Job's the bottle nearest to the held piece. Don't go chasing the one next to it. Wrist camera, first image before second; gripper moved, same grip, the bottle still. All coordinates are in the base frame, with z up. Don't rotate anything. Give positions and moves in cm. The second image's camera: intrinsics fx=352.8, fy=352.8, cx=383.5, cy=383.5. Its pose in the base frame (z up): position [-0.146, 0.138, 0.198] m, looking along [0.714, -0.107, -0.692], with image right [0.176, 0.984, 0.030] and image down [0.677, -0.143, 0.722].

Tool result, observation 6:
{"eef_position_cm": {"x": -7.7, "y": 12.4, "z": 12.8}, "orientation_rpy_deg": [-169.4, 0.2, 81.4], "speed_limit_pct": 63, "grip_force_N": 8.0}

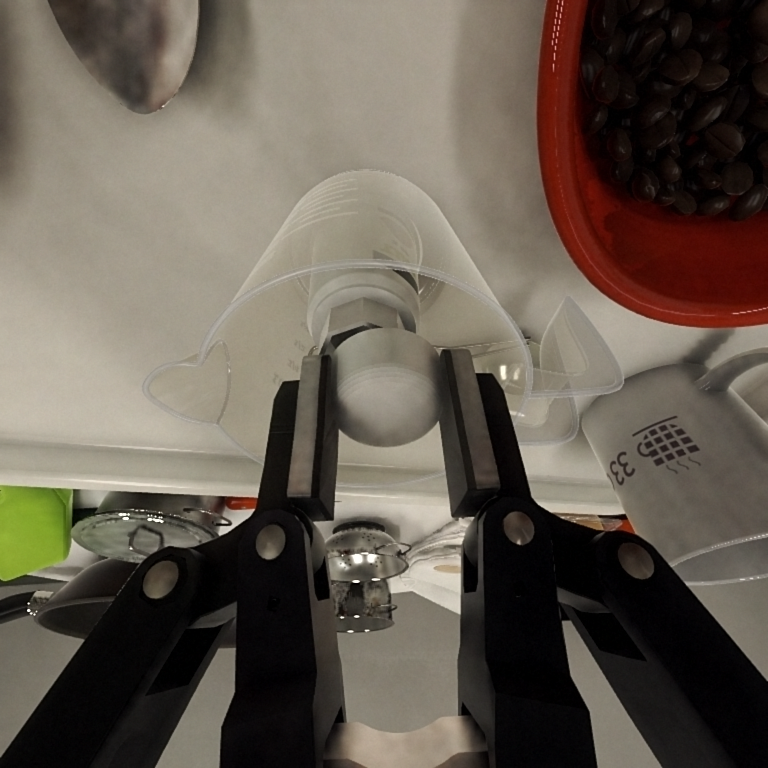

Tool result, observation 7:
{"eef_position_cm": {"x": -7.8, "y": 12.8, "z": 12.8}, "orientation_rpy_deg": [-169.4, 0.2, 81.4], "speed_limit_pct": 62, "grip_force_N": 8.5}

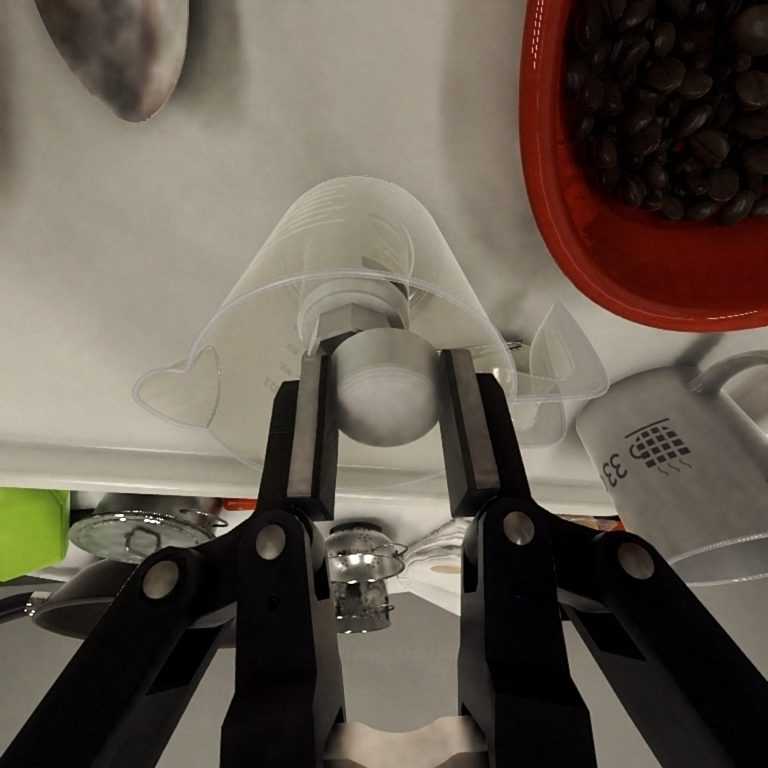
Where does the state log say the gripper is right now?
{"x": -7.8, "y": 12.8, "z": 12.8}
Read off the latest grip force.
8.5 N
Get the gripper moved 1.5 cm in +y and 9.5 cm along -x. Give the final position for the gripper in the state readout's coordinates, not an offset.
{"x": -17.3, "y": 14.3, "z": 12.8}
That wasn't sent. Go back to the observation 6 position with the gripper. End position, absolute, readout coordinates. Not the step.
{"x": -7.7, "y": 12.4, "z": 12.8}
